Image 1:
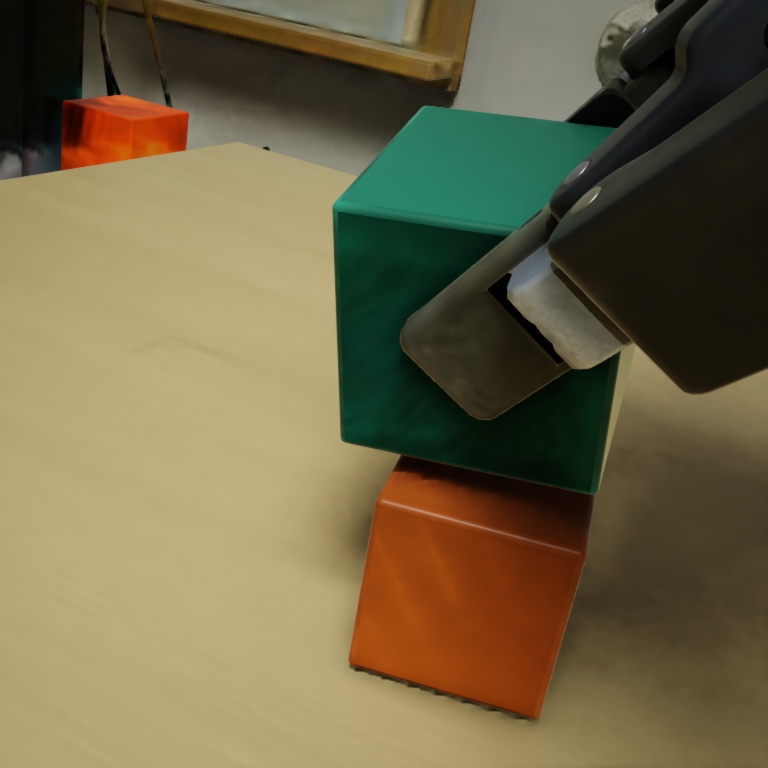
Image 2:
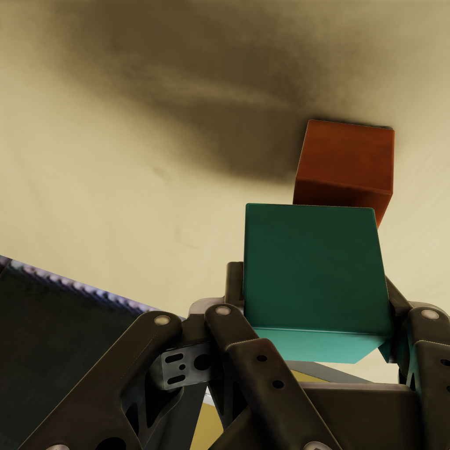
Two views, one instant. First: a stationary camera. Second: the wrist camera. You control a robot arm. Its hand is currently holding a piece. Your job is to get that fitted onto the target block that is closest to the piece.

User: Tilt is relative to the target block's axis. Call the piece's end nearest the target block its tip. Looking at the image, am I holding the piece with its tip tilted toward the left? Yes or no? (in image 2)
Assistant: Yes
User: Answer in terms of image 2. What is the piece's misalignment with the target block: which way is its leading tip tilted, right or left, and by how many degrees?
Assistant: Left, 11 degrees
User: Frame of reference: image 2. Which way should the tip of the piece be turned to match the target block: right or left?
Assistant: Right
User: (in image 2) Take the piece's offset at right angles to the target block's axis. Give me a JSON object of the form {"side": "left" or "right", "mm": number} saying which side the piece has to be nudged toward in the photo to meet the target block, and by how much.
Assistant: {"side": "right", "mm": 13.5}
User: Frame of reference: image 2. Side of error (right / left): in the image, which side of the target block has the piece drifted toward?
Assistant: Left
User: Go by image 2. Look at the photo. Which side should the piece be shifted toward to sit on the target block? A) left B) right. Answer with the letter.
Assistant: B
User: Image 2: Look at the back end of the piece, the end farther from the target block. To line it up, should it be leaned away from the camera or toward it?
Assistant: Toward it
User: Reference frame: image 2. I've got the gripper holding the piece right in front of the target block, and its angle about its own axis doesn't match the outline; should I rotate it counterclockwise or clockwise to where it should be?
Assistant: Rotate it 3° counterclockwise.
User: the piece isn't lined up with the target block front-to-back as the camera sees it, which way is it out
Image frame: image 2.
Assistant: back, away from the camera
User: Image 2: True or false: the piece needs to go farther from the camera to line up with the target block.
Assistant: False
